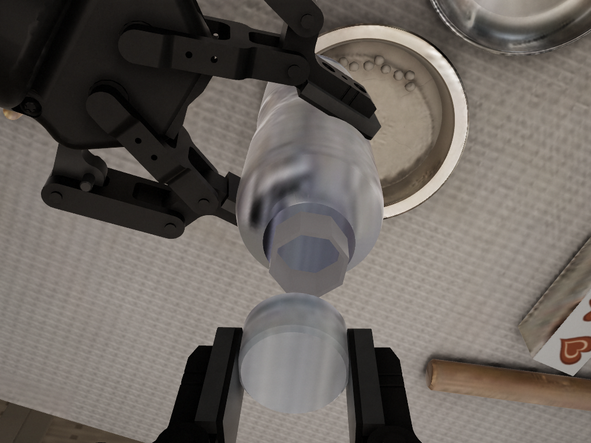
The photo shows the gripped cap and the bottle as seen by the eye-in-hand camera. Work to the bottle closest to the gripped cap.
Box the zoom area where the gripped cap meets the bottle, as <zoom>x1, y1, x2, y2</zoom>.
<zoom>160, 160, 400, 400</zoom>
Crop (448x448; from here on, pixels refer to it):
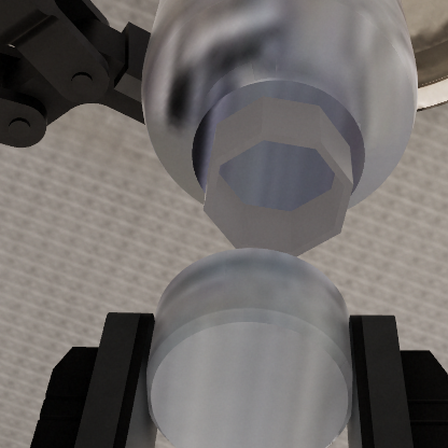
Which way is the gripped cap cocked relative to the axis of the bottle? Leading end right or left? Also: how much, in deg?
0°
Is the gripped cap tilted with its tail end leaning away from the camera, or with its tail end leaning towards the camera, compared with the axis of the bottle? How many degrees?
Towards, 1°
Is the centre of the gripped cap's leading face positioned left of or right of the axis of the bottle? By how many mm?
Left, 3 mm
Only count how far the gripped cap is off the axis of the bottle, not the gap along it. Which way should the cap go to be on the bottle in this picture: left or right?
right
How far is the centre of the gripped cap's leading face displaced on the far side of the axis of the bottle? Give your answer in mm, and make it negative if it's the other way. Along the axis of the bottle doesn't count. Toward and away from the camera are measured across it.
12
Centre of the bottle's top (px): [277, 197]
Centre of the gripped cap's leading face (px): [252, 329]
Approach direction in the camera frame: [0.03, -0.48, 0.88]
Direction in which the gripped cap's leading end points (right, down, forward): [0.03, -0.47, 0.88]
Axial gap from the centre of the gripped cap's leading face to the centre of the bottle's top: 21 mm
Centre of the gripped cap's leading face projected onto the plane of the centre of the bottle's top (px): [256, 253]
